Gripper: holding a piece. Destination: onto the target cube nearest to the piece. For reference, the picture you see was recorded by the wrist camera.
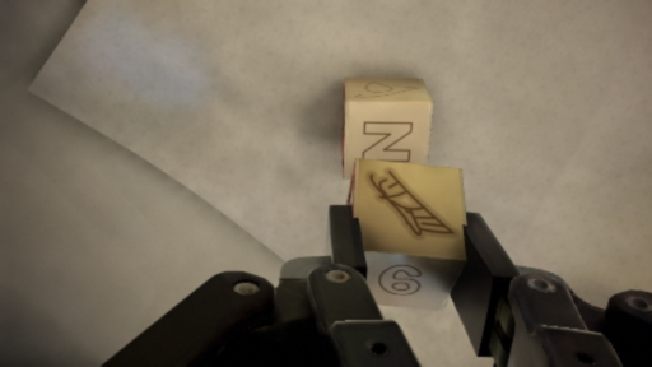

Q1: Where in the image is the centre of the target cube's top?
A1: (387, 142)
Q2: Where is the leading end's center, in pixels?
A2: (399, 193)
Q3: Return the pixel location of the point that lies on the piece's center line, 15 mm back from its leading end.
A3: (399, 236)
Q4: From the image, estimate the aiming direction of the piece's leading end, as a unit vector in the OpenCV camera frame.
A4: [0.06, -0.80, 0.60]
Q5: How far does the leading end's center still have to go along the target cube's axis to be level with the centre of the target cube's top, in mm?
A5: 35.2 mm
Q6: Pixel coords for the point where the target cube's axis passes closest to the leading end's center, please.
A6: (397, 186)
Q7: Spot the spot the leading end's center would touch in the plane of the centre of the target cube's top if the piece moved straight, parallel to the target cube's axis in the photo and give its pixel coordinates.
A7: (388, 148)
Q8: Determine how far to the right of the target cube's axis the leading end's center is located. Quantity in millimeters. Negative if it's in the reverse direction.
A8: 0.1
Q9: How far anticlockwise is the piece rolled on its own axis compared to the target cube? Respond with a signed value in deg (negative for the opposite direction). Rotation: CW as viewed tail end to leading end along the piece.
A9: -5.0
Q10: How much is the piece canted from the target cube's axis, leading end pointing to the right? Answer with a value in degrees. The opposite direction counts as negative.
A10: 9.6
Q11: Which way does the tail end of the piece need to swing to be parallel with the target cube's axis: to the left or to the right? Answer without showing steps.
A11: Right
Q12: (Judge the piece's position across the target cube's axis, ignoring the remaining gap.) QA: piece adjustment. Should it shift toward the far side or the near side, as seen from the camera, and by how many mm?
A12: Near side, 2.4 mm
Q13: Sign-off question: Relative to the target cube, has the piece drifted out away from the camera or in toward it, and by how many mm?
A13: Out away from the camera, 2.4 mm
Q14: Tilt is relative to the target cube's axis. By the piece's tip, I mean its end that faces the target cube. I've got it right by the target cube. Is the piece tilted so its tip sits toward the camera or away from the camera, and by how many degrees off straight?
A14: Tip toward the camera, 26.4°
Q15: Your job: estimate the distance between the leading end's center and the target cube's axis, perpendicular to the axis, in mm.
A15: 2.4
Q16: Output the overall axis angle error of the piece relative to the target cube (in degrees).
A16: 28.0
